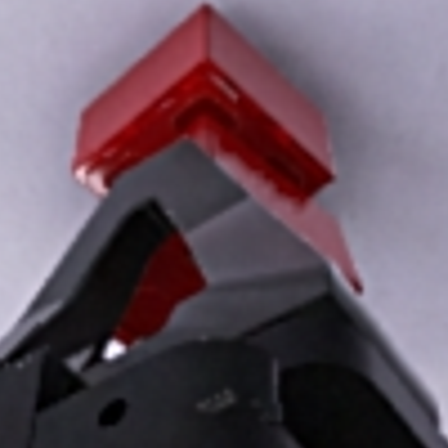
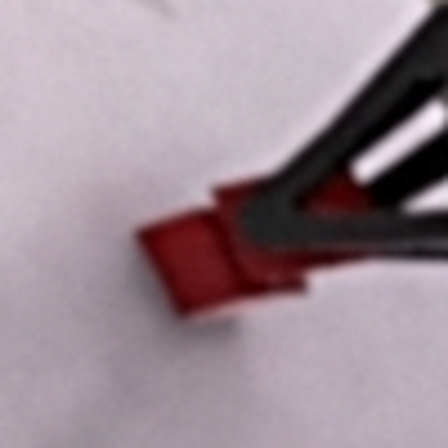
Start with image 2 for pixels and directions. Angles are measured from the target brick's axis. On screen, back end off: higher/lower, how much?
Lower, 6°
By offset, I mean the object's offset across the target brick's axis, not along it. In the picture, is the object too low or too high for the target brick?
It's too high in the picture.
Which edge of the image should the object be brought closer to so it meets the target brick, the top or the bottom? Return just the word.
bottom
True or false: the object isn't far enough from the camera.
True
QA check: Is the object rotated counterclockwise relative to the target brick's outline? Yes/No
Yes
